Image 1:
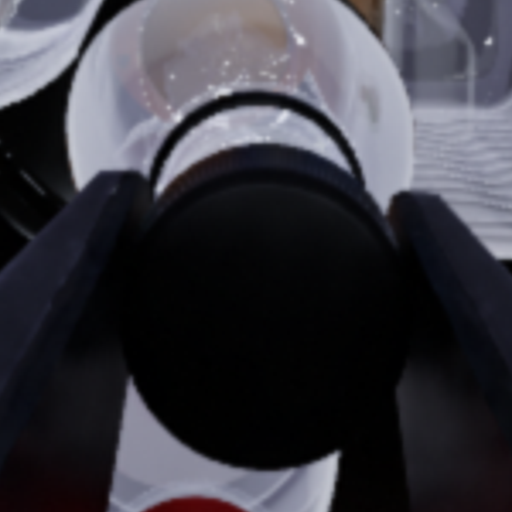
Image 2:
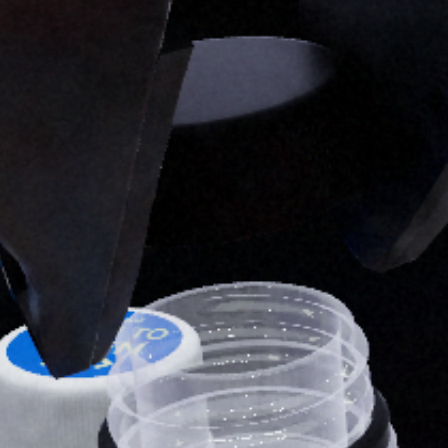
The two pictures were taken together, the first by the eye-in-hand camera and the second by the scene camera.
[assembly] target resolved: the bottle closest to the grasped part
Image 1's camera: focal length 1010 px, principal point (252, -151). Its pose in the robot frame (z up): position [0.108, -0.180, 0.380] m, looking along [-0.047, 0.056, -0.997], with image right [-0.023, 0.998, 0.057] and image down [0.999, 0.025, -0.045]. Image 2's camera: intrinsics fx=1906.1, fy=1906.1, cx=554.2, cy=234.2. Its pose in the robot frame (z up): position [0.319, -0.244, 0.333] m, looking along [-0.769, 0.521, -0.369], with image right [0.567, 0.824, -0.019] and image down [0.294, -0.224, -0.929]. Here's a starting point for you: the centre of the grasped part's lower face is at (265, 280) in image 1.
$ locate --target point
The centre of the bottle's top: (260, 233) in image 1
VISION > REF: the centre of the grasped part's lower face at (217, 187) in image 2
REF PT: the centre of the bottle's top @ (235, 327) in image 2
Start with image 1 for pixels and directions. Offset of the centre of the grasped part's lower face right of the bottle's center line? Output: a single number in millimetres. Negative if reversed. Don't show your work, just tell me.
-0.5
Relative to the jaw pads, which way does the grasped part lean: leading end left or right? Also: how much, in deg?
0°
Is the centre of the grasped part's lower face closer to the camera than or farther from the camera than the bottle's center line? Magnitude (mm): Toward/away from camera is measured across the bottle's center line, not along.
Closer, 0.2 mm
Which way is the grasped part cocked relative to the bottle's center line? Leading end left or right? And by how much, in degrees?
Right, 4°
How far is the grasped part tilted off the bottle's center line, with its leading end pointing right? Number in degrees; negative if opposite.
+4
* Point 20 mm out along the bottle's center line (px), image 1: (273, 296)
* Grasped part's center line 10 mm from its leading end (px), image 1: (265, 316)
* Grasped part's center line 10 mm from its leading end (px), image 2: (202, 94)
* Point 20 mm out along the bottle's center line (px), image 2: (219, 145)
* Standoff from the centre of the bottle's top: 15.7 mm
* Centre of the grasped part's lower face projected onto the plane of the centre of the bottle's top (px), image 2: (230, 328)
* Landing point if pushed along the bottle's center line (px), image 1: (256, 233)
